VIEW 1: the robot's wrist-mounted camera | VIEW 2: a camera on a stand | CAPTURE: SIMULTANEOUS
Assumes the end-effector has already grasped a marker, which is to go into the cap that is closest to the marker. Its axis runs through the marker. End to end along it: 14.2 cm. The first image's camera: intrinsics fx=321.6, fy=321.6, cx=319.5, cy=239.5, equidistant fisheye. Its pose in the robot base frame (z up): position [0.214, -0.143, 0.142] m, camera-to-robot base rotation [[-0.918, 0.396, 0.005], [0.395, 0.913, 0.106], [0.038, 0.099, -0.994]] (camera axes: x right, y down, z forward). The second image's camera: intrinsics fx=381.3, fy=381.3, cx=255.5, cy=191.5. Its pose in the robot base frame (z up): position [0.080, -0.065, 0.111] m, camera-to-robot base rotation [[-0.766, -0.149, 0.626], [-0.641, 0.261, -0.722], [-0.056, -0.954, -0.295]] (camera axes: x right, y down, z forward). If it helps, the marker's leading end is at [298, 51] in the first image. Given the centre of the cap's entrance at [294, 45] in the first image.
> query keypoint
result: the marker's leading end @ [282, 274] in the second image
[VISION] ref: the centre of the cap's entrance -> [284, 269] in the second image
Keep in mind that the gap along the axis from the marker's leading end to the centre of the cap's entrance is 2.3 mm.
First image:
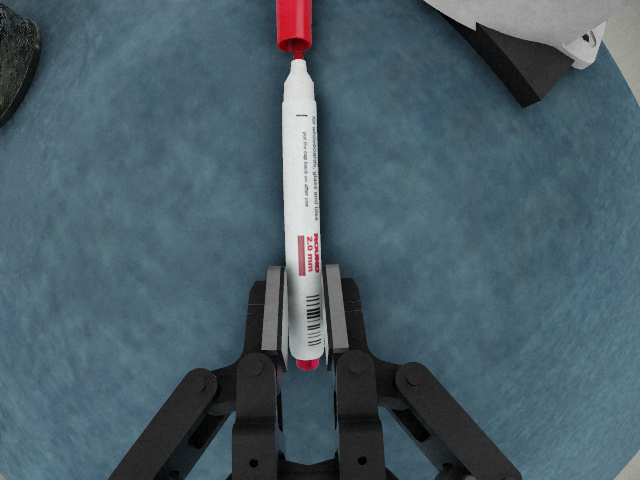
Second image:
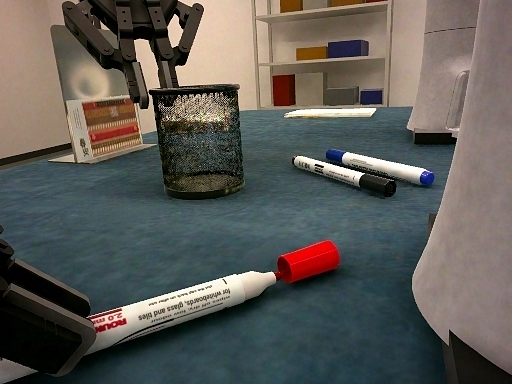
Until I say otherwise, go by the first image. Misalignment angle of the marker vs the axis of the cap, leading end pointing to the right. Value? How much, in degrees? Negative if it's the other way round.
+1

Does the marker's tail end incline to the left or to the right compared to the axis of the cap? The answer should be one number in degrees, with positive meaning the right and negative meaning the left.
-1

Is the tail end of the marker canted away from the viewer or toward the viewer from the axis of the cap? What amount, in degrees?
toward, 1 degree

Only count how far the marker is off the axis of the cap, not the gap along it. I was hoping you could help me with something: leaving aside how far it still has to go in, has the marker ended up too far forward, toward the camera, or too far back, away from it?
back
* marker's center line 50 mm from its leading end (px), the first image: [300, 157]
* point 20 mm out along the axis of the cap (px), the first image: [295, 84]
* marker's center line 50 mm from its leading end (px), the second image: [193, 302]
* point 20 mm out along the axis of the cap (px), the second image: [251, 280]
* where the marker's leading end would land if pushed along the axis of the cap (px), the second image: [286, 273]
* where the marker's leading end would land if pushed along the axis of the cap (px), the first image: [298, 46]
